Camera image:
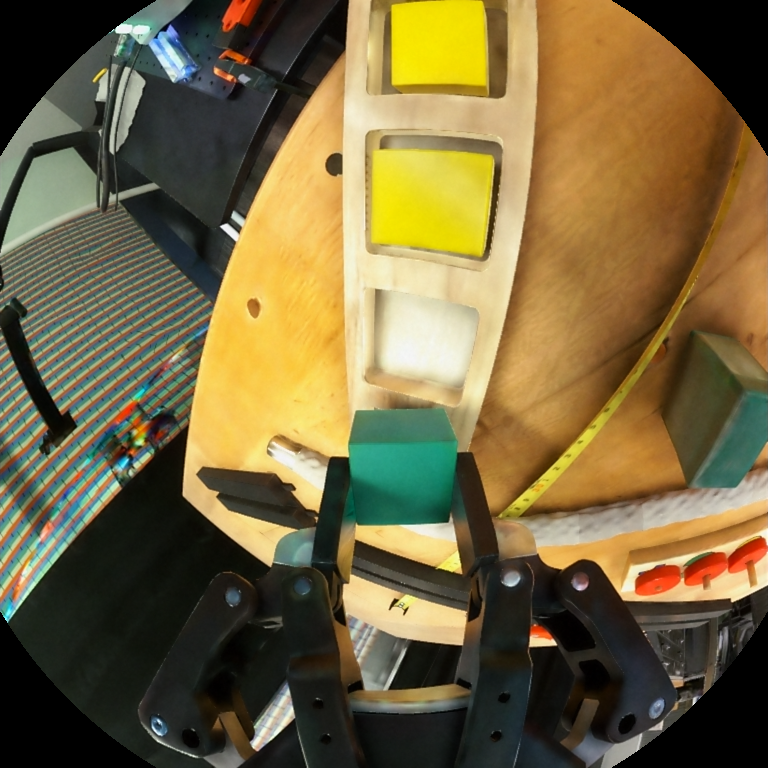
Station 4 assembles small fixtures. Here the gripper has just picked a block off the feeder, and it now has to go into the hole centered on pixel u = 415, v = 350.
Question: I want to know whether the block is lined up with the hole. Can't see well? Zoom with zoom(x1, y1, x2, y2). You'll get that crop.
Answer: zoom(300, 200, 620, 520)
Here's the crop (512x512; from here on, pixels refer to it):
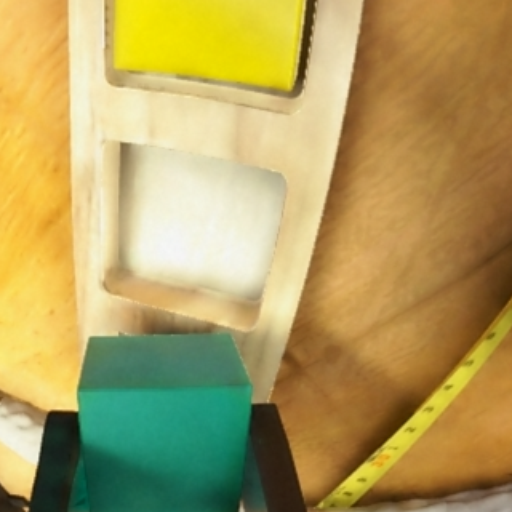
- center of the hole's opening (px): (184,240)

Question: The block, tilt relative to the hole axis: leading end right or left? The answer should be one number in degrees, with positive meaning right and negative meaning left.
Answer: -13.6

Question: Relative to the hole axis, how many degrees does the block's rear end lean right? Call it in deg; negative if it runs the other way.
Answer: +13.6

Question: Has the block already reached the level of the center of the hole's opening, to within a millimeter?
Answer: no
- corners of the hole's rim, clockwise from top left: (103,138), (290,173), (254,333), (102,292)

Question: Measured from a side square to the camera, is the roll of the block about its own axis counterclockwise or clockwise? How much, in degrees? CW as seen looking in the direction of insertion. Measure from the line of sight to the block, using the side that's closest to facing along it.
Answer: clockwise, 3.2 degrees

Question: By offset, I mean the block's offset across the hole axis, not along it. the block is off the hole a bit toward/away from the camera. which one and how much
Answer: away, 33 mm

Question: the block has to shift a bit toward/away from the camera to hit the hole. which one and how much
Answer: toward, 33 mm

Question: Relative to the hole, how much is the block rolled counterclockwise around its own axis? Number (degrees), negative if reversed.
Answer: +7.2

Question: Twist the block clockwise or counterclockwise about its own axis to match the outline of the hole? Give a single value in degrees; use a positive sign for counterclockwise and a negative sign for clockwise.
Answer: -7.2
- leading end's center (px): (160,399)

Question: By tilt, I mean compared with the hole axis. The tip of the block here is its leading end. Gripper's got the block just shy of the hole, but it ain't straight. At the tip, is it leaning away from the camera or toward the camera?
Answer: Away

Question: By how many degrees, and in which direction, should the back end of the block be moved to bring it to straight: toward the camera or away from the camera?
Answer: 23.0°, away from the camera
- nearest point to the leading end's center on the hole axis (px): (163,274)
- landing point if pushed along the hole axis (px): (178,361)
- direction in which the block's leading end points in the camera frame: [0.01, -0.34, 0.94]
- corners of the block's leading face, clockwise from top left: (88,335), (232,331), (224,452), (97,456)
